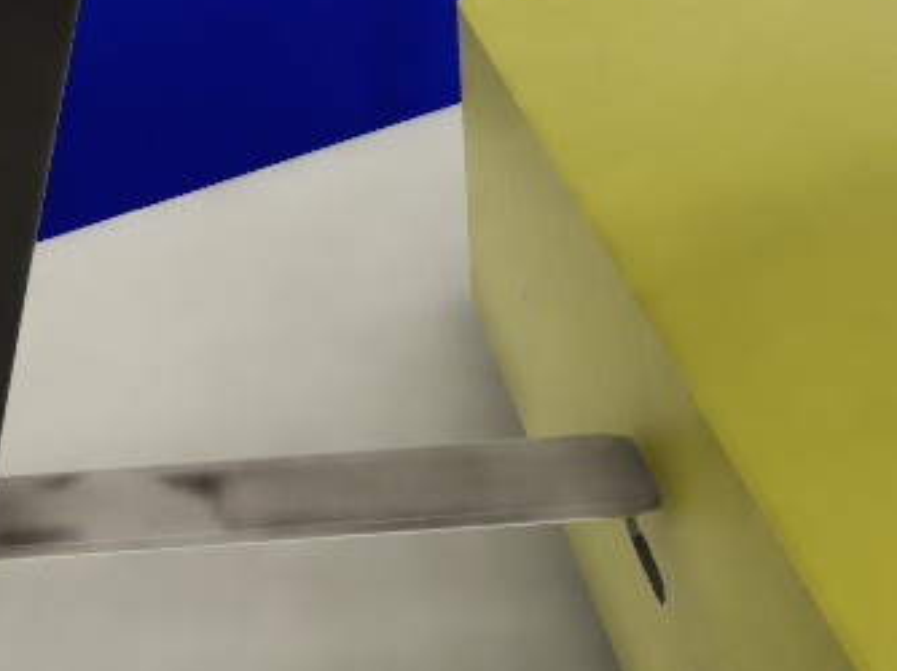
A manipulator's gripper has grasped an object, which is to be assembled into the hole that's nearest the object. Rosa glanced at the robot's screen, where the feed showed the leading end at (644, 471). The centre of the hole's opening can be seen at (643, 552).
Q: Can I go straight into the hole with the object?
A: Not yet. Swing the object's tail end 4° down in the image and 4° away from the camera, pivoting on its leading end. Move the object 7.6 mm down in the image and 7.0 mm away from the camera. Then push it straight in.
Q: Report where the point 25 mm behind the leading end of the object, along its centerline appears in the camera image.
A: (373, 490)
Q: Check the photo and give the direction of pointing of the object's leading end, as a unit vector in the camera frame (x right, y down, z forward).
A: [1.00, -0.07, -0.04]
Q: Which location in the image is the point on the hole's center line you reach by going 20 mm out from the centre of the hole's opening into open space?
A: (436, 580)
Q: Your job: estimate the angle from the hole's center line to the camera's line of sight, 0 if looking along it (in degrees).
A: 77
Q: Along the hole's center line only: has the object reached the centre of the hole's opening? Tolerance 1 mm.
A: Yes
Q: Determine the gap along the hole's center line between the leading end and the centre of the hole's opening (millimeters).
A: 0.3
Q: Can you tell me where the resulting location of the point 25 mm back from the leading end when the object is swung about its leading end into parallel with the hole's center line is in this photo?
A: (374, 510)
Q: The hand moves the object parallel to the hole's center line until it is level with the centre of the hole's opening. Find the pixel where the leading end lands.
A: (648, 471)
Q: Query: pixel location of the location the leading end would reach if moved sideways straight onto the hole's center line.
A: (640, 553)
